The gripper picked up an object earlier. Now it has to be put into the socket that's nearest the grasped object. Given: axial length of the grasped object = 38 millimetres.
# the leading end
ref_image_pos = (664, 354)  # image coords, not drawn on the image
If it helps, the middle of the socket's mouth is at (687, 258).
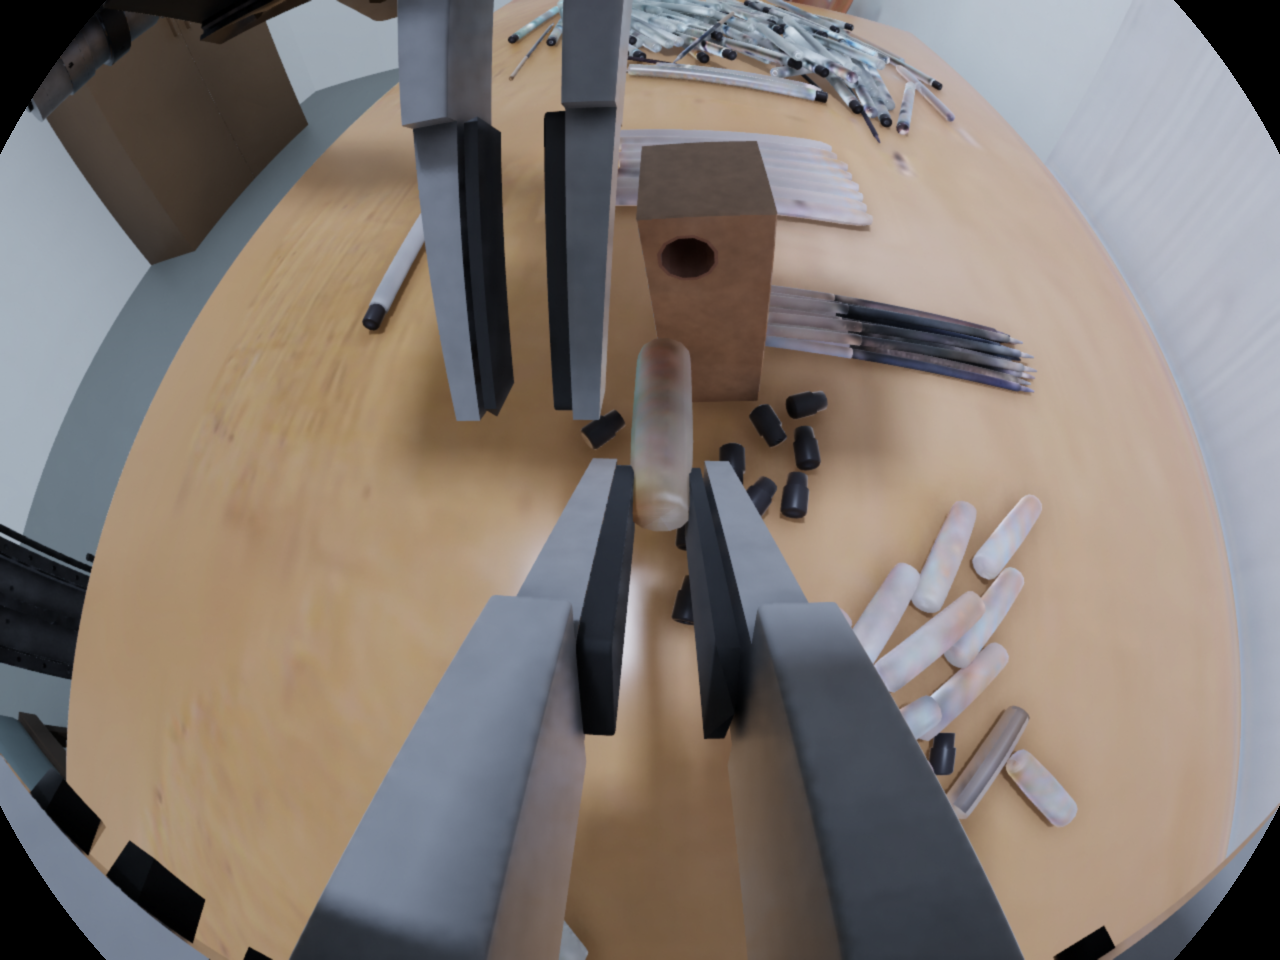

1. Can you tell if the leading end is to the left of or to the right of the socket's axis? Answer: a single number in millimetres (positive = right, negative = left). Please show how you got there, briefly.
Leading end at (664, 354), socket at (687, 258)
Gap along the axis ≈ 25.7 mm
Pushed straight in, it lands at (665, 269)
Its miss has a component of 22.7 px left
Scale that way ≈ 4.37 px/mm
Offset = 22.7 / 4.37 = 5.2 mm
Answer: -5.2
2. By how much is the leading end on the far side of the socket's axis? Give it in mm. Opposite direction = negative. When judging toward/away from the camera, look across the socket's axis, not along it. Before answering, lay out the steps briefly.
Leading end at (664, 354), socket at (687, 258)
Gap along the axis ≈ 25.7 mm
Pushed straight in, it lands at (665, 269)
Its miss has a component of 11.2 px to the far side
Scale that way ≈ 3.18 px/mm
Offset = 11.2 / 3.18 = 3.5 mm
Answer: 3.5
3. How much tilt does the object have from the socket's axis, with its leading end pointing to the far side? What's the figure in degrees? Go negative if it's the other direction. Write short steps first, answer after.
Leading end at (664, 354)
30 mm back along its center line: (661, 475)
If it were straight, that would be at (661, 493)
The difference has a component of 14.8 px to the near side
At about 2.37 px/mm, that's 14.8 / 2.37 = 6.2 mm
Its rear end leans asin(6.2 / 30) = 12° that way, so its leading end points to the far side
Answer: 12
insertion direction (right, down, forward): [0.04, -0.92, 0.40]
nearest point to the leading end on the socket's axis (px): (690, 343)
